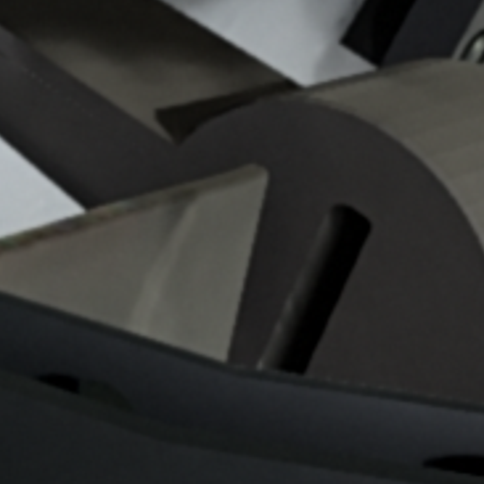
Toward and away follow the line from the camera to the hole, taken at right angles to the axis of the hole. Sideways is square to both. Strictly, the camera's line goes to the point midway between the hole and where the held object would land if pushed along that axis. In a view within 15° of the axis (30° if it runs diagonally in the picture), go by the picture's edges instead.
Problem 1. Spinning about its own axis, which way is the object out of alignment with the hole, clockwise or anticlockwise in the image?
It's out anticlockwise.
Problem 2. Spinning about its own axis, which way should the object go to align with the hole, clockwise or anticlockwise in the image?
It should go clockwise.
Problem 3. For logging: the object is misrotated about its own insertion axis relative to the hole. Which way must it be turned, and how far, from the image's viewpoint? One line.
clockwise 13 degrees
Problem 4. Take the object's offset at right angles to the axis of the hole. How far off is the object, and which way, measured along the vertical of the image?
4.9 mm toward the top
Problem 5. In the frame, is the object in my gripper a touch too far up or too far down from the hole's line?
up
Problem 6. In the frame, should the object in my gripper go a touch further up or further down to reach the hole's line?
down
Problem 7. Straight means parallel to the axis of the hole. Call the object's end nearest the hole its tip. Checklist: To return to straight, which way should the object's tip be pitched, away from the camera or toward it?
The tip should be pitched 4° toward the camera.
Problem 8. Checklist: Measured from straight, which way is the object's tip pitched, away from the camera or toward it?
The tip is pitched 4° away from the camera.
